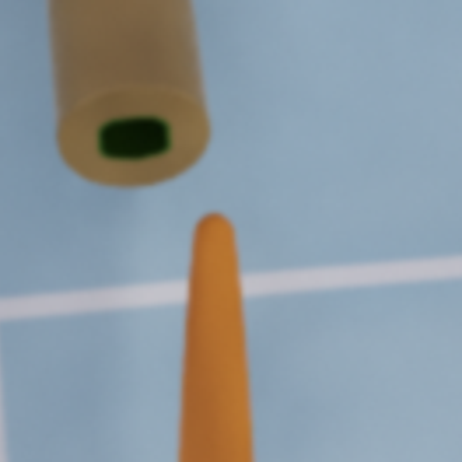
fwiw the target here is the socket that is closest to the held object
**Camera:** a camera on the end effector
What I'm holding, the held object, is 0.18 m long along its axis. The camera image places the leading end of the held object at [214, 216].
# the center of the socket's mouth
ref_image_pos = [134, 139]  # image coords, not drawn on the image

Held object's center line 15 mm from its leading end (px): [214, 339]
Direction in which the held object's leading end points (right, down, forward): [-0.01, -0.83, 0.56]
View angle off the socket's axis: 50°
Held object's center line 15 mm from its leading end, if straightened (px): [230, 333]
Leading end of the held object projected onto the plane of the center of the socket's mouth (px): [207, 167]
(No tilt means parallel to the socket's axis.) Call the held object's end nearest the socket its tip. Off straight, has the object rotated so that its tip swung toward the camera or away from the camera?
Toward the camera
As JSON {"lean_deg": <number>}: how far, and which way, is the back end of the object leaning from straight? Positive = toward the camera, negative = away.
{"lean_deg": -3}
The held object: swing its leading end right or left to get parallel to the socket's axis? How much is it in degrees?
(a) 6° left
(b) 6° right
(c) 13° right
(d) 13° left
a
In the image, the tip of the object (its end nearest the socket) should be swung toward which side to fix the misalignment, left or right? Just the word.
left
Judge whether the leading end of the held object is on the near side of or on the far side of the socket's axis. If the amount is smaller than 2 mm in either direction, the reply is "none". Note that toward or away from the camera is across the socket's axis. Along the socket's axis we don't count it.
Far side
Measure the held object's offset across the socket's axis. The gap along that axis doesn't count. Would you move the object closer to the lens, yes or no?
Yes
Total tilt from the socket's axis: 7°
